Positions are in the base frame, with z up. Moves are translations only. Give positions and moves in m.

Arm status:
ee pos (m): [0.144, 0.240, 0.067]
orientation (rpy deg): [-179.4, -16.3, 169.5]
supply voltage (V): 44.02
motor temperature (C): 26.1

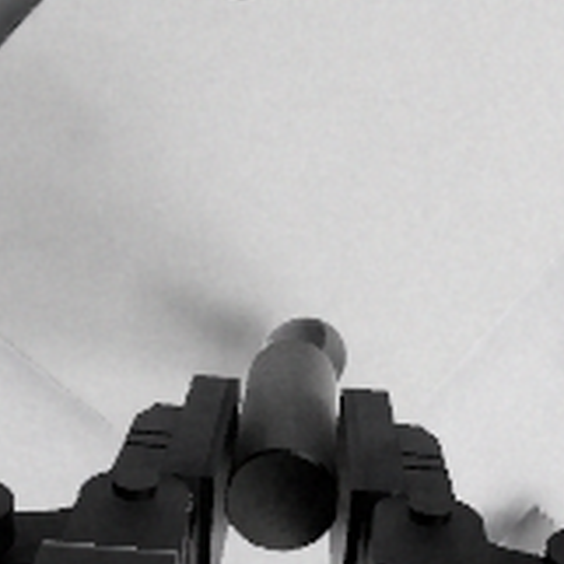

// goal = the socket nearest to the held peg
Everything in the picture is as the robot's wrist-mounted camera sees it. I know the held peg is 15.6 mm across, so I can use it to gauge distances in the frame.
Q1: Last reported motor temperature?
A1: 26.1 C
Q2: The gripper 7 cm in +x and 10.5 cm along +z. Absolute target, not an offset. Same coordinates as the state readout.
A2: [0.214, 0.240, 0.172]
